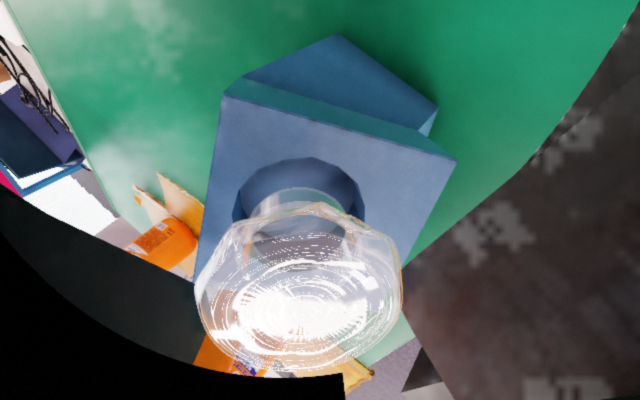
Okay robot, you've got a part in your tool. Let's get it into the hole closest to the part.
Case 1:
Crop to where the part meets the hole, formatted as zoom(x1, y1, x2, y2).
zoom(180, 150, 410, 380)
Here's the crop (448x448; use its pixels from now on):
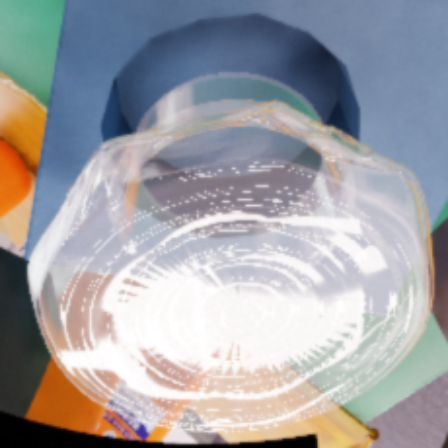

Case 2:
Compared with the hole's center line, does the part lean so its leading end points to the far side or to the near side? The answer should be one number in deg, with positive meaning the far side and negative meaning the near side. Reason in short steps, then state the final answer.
If it were straight, the part would be seen about 34° from end-on
It's seen about 37° from end-on
Its back end leans 37 - 34 = 3° to the far side, so its leading end points to the near side
Answer: -3

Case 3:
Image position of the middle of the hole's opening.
[233, 137]

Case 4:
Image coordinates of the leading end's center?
[231, 158]

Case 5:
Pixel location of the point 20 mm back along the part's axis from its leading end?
[236, 223]

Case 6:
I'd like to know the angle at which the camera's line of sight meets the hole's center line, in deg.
32

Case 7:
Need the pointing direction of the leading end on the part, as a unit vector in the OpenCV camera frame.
[-0.10, -0.51, 0.85]

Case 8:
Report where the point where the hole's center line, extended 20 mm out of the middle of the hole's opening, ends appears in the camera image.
[238, 191]

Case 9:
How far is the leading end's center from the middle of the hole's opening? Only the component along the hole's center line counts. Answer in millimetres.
8.2 mm

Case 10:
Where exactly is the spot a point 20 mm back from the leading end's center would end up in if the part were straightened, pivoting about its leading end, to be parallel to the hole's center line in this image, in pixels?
[235, 218]

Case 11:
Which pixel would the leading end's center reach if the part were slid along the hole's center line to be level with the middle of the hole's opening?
[229, 137]

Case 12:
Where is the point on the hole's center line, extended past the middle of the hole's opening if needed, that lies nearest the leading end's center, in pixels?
[235, 157]

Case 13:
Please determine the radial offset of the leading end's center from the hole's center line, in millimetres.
0.9
